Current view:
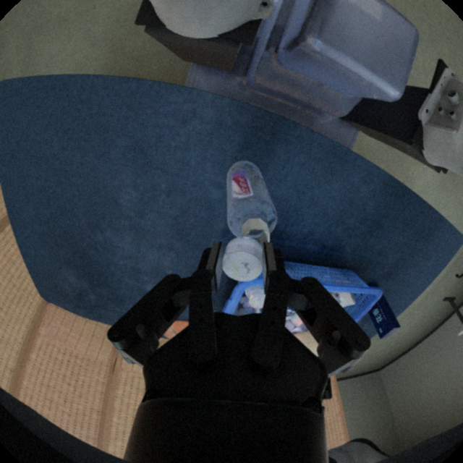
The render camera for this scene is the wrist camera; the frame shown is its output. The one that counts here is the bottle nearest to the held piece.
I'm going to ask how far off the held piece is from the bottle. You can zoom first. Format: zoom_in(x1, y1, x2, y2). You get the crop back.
zoom_in(190, 200, 290, 300)
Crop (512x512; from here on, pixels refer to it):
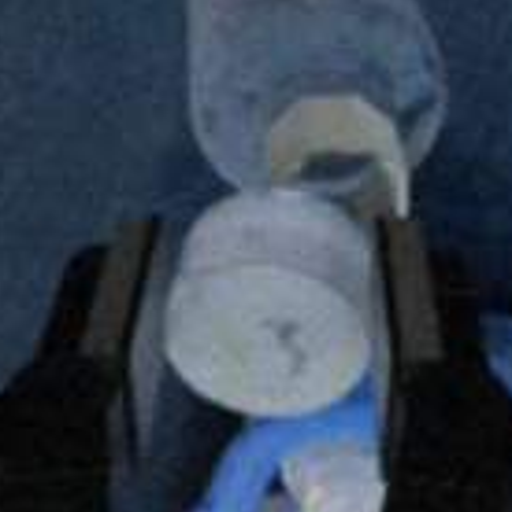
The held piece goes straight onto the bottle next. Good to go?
No. Tilt the held piece's back end 10 degrees to the right and 6 degrees away from the viewer, pivoting on its leading end. Move the held piece 1.21 cm to the right and 0.31 cm away from the viewer. Then guide it straight on.
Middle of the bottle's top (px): [338, 205]
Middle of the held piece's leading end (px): [279, 265]
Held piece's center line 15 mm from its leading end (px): [269, 320]
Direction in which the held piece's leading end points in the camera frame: [0.15, -0.52, 0.84]
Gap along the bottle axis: 1.74 cm
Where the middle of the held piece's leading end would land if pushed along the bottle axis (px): [271, 202]
